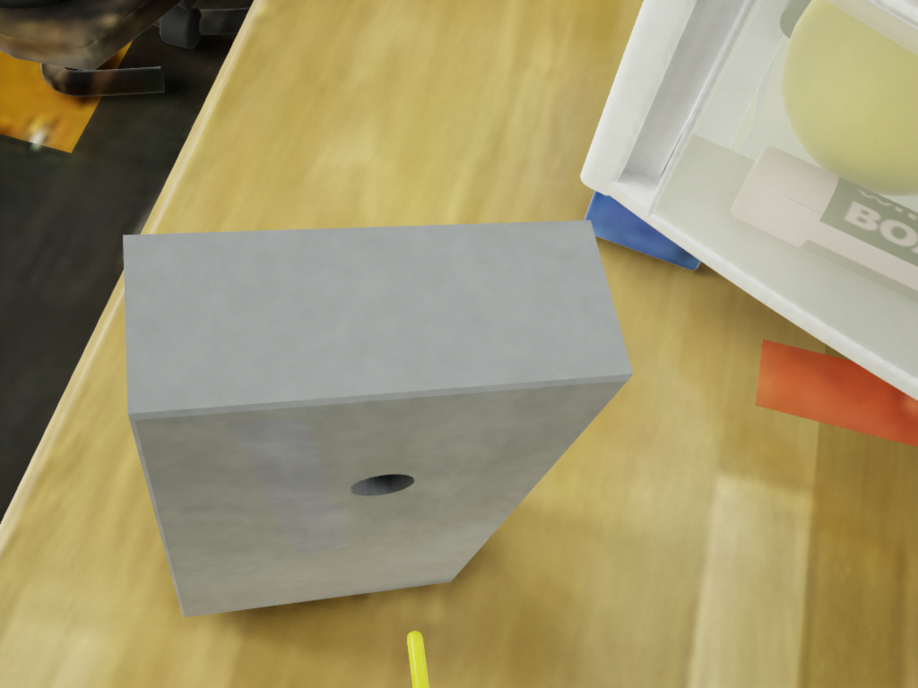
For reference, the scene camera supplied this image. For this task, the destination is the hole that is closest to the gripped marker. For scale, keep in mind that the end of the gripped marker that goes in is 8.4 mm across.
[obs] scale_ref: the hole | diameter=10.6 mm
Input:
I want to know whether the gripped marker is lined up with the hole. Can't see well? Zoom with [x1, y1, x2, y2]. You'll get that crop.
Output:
[190, 378, 500, 688]
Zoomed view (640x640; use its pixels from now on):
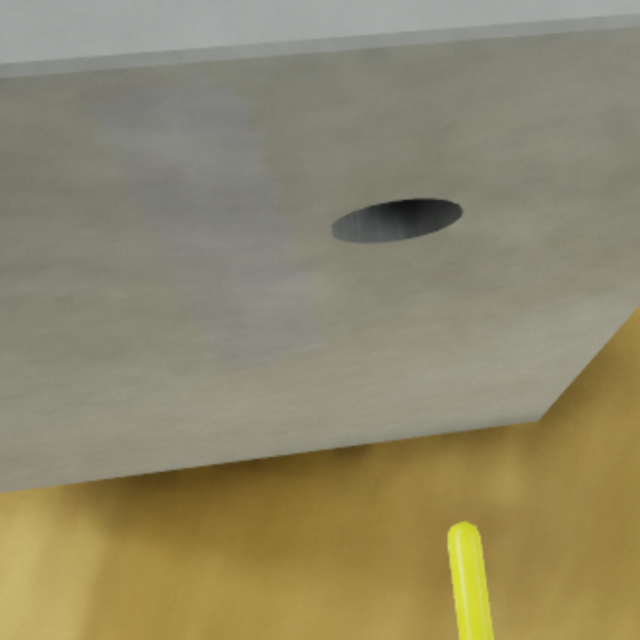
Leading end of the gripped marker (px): [461, 521]
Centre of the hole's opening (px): [396, 221]
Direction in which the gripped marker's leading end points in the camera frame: [-0.15, -0.94, 0.31]
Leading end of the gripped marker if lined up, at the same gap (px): [438, 517]
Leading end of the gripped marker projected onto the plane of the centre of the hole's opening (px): [418, 233]
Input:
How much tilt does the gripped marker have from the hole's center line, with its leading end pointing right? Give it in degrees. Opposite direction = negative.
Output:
1
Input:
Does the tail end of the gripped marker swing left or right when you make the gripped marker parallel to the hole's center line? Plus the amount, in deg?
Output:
Right, 1°
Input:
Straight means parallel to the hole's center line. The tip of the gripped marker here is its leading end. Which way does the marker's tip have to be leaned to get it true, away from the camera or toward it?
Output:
Away
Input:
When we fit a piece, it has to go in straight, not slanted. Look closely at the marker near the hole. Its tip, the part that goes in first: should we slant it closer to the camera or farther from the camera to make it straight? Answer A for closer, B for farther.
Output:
B
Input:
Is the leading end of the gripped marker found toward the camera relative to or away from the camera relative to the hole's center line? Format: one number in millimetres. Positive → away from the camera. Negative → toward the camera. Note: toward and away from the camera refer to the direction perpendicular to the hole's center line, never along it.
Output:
4.2
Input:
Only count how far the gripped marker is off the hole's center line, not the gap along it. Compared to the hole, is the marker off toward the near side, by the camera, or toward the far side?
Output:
Toward the far side, 4.2 mm.
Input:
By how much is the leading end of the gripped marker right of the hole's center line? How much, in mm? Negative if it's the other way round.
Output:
1.6
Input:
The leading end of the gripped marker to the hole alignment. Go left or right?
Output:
Left
